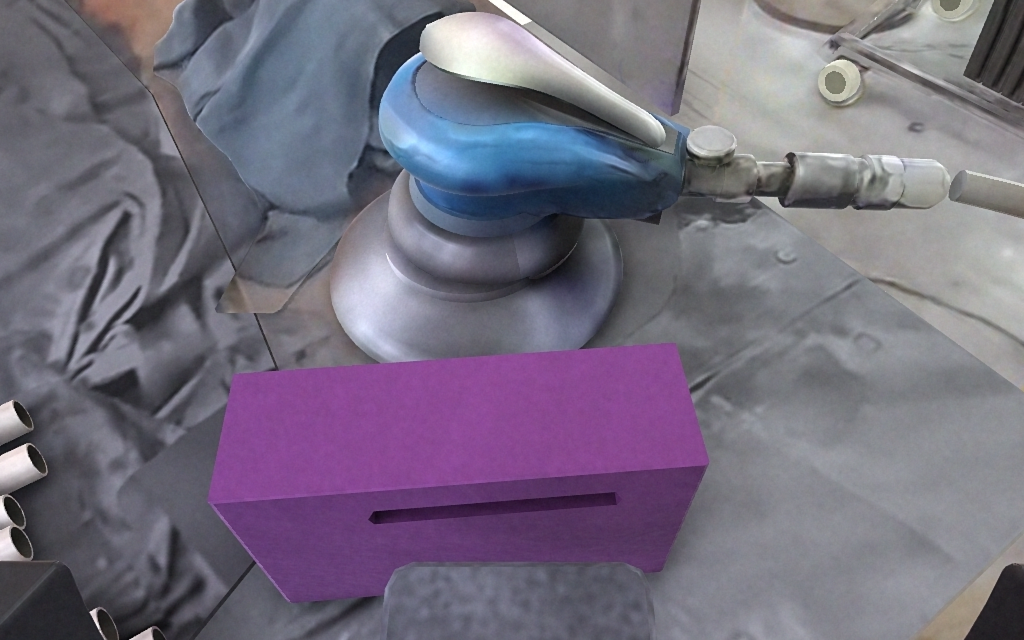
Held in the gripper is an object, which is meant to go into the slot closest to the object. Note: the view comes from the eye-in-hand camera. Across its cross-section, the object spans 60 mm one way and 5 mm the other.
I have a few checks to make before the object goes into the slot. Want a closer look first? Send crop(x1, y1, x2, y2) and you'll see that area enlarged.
crop(350, 170, 820, 640)
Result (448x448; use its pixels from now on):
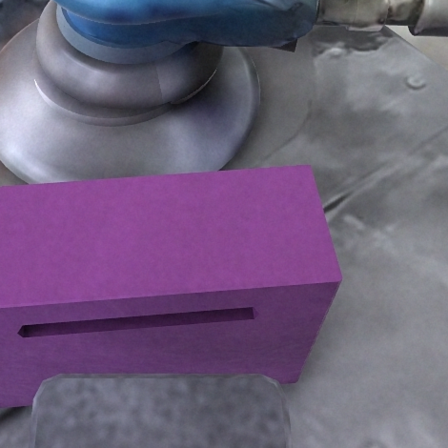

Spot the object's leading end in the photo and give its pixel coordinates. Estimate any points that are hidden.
[160, 373]

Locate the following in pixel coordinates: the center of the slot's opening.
[139, 322]

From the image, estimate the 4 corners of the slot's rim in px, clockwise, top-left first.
[14, 326], [260, 306], [257, 318], [19, 338]

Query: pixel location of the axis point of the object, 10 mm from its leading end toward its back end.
[160, 416]

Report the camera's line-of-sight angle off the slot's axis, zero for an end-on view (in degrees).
66°

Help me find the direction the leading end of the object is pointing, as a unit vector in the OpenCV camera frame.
[0.00, -0.81, 0.58]

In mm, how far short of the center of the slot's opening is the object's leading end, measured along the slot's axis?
14.3 mm

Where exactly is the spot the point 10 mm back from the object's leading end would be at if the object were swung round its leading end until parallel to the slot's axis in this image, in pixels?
[163, 416]

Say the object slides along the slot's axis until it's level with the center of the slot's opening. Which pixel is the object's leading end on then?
[155, 317]

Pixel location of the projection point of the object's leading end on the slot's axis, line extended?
[143, 377]

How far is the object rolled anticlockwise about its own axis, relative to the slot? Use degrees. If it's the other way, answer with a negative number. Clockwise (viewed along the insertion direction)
0

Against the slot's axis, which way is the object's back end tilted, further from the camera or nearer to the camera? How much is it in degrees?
Further, 3°

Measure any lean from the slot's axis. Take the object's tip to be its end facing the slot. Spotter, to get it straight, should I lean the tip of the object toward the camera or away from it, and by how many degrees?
Away from the camera, 3°

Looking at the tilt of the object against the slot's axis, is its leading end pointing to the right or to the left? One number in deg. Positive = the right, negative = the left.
5

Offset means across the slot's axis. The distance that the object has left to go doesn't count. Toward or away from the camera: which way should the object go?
Away from the camera

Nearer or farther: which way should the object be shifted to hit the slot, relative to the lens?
Farther

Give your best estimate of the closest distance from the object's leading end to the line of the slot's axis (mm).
4.6 mm
